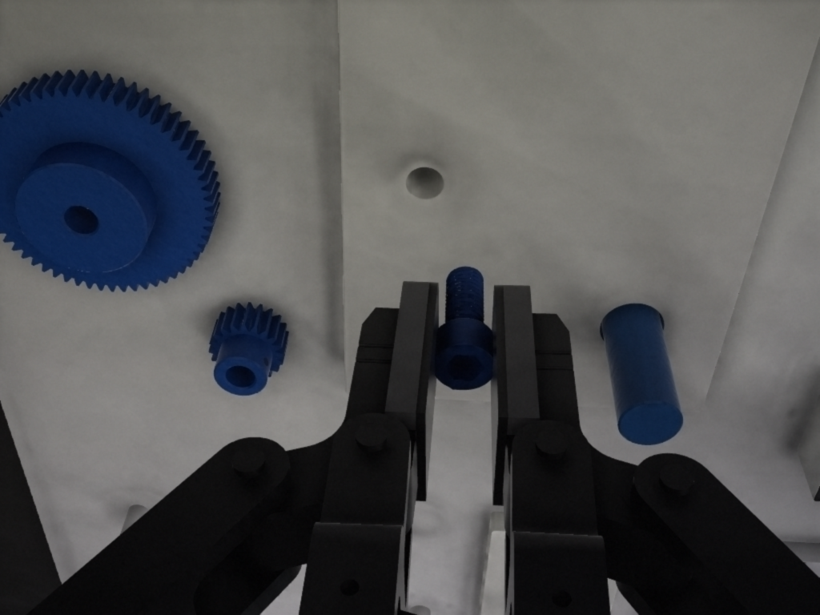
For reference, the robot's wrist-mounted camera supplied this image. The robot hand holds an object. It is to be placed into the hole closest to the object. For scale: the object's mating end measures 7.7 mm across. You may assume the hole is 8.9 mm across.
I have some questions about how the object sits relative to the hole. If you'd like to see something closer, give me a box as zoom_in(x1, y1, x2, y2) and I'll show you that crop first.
zoom_in(280, 120, 570, 410)
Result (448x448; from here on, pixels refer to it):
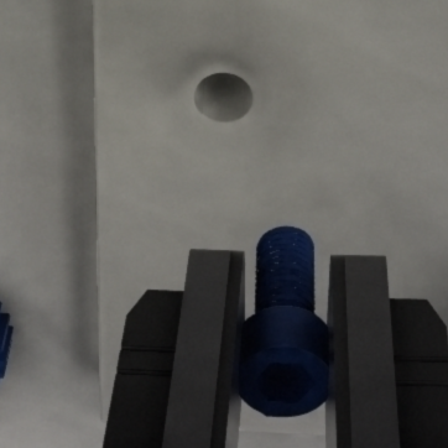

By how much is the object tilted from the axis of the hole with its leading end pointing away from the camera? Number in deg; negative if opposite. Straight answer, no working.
-1

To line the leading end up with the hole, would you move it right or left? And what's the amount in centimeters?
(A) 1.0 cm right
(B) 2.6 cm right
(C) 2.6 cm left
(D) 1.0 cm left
D

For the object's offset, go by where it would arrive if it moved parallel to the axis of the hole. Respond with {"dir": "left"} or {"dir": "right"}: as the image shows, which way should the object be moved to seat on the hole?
{"dir": "left"}

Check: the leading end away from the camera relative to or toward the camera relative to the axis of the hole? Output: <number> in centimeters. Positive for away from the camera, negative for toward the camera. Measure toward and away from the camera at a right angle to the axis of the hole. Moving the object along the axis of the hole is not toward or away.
-0.3

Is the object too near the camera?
Yes

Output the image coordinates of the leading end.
(285, 247)

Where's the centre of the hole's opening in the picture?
(223, 98)

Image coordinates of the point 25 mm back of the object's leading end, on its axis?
(284, 375)

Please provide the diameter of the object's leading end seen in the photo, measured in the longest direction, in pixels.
58 px

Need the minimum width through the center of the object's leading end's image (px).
45 px

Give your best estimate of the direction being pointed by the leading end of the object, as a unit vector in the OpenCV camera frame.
[0.05, -0.65, 0.76]

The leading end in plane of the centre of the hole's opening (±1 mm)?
no

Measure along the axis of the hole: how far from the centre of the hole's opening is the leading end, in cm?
4.1 cm

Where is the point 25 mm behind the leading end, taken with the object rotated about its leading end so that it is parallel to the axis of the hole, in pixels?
(284, 373)

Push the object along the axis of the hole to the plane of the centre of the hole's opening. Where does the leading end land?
(286, 84)
